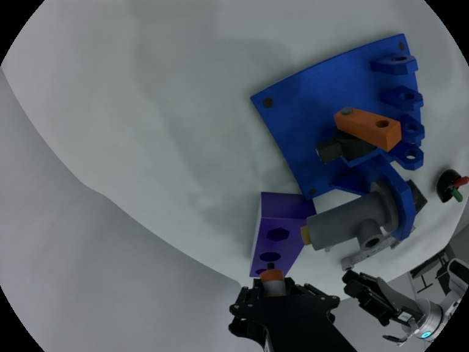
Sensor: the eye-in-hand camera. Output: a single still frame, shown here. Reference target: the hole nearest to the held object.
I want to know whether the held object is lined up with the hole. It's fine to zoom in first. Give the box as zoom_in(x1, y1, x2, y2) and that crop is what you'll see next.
zoom_in(220, 220, 320, 320)
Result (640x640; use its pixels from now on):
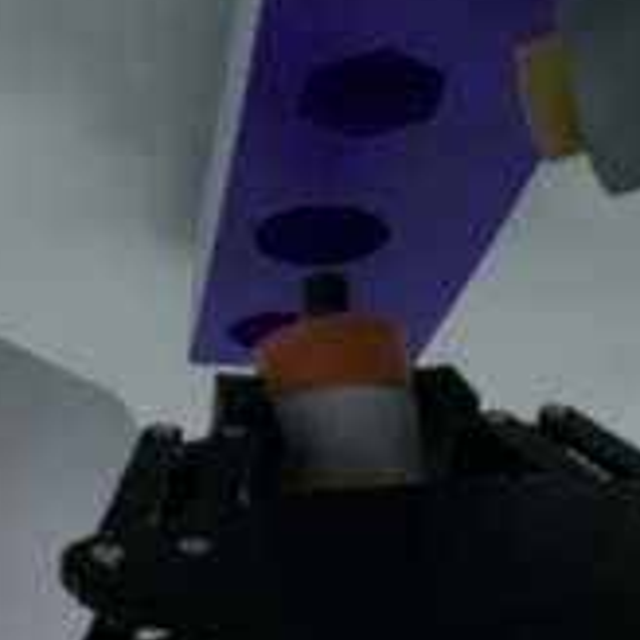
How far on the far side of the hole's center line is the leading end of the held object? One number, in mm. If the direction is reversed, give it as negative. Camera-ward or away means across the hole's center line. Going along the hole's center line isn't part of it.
0.4
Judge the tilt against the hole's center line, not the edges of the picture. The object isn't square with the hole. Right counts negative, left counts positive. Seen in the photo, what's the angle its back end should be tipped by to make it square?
5°
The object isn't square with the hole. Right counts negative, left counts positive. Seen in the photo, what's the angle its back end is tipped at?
-5°
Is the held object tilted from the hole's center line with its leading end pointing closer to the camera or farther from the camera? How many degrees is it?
3° farther
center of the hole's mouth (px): (321, 237)
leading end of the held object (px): (323, 281)
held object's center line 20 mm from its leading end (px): (332, 376)
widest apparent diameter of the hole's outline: 136 px
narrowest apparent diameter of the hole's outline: 62 px
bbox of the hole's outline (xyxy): [253, 204, 389, 266]
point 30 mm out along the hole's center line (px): (321, 382)
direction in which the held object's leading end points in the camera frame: [0.03, -0.54, 0.84]
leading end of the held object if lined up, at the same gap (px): (321, 280)
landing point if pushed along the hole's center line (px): (322, 238)
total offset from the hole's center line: 0.4 mm
